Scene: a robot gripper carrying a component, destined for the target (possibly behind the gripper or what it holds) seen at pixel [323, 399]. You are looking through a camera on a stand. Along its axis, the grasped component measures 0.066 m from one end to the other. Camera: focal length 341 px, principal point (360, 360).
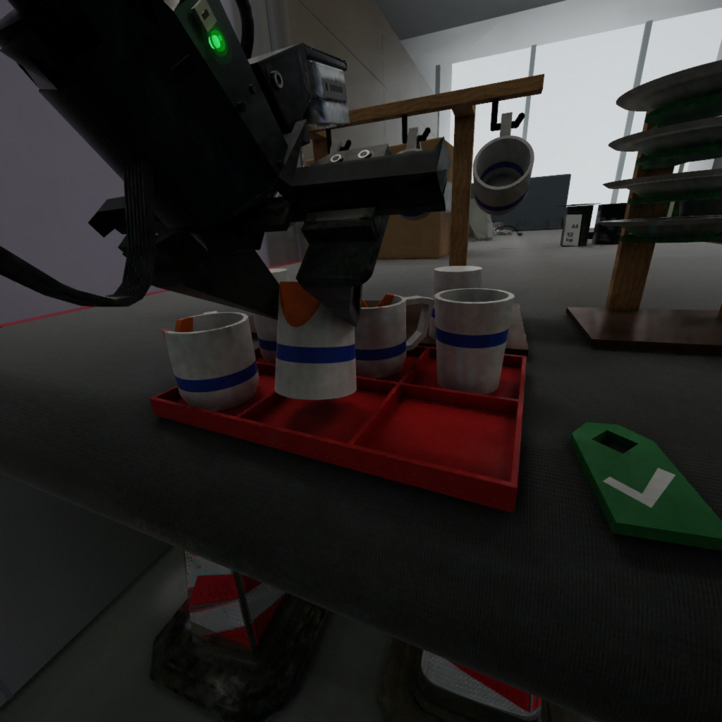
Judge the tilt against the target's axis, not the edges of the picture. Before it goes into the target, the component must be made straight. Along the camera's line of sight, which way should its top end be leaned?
Toward the camera
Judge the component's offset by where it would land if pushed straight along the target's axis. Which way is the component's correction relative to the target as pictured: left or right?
Right
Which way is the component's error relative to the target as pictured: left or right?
Left
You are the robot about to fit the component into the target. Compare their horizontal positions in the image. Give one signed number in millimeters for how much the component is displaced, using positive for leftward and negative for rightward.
+3.7 mm
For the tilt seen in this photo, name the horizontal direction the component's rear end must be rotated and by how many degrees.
Left, 6.5°
